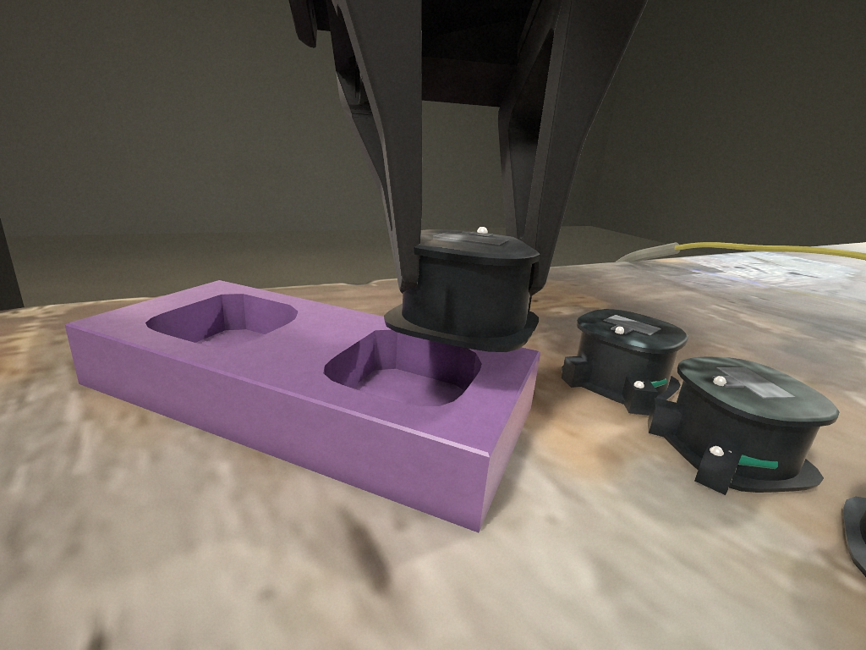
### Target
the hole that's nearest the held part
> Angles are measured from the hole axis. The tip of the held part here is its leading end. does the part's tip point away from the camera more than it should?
no
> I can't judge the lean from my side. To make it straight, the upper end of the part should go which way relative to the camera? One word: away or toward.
toward
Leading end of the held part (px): (465, 320)
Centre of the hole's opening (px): (408, 362)
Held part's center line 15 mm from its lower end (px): (471, 263)
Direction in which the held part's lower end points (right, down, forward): [-0.07, 0.94, 0.33]
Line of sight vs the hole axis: 64°
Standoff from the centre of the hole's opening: 13 mm
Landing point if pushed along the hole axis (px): (460, 364)
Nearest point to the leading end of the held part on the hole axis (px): (411, 317)
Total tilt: 2°
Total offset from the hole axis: 14 mm
